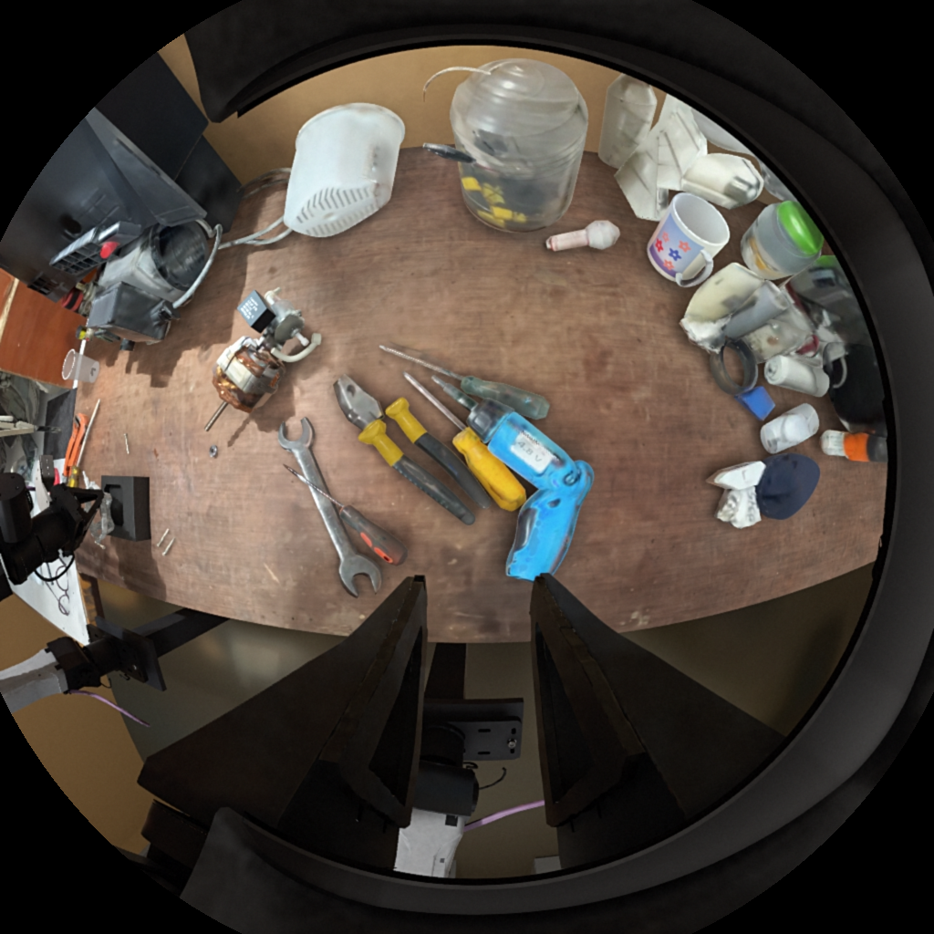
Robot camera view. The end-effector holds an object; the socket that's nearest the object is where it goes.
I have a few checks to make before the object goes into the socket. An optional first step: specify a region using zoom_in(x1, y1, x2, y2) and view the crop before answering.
zoom_in(60, 480, 160, 580)
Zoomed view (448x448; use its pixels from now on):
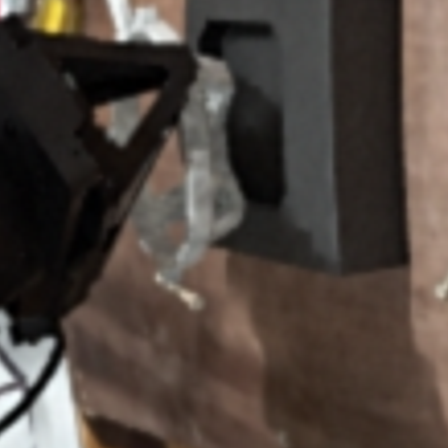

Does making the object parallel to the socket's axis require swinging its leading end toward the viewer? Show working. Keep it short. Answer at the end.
If it were straight, the object would be seen about 59° from end-on
It's seen about 67° from end-on
Its back end leans 67 - 59 = 8° away from the viewer, so its leading end points toward the viewer
Answer: no

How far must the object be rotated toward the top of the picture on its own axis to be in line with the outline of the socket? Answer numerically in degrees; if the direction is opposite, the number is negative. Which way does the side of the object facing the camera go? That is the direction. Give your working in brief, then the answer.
Across its leading end, its midline runs from [204, 58] to [219, 218]
Matched to the socket, that would run from [204, 58] to [219, 218]
So it's rolled about 0°
Answer: 0

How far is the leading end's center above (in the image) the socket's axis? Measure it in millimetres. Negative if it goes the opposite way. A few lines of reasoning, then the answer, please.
Leading end at [211, 139], socket at [239, 114]
Gap along the axis ≈ 7.6 mm
Pushed straight in, it lands at [226, 138]
Its miss has a component of 22.9 px toward the bottom of the picture
Scale that way ≈ 2.74 px/mm
Offset = 22.9 / 2.74 = 8.4 mm
Answer: -8.4

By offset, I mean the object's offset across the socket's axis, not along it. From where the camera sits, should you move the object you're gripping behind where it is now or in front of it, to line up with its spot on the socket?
In front

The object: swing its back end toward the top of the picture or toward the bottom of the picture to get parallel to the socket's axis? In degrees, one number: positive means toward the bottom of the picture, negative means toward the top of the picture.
-3

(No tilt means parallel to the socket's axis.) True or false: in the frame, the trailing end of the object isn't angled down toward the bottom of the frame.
False

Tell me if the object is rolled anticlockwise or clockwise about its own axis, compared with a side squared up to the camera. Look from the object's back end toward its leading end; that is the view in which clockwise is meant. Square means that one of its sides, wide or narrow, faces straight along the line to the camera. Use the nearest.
clockwise

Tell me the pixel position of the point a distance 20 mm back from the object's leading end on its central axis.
[168, 144]

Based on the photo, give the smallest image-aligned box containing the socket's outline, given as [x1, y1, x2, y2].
[197, 17, 288, 216]

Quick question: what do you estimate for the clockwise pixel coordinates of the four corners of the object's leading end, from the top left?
[178, 55], [232, 62], [248, 227], [192, 209]

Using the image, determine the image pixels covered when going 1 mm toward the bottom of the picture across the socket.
2.8

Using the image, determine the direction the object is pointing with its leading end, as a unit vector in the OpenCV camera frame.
[0.15, -0.03, 0.99]

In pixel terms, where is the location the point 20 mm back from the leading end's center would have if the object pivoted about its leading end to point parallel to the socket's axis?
[170, 141]
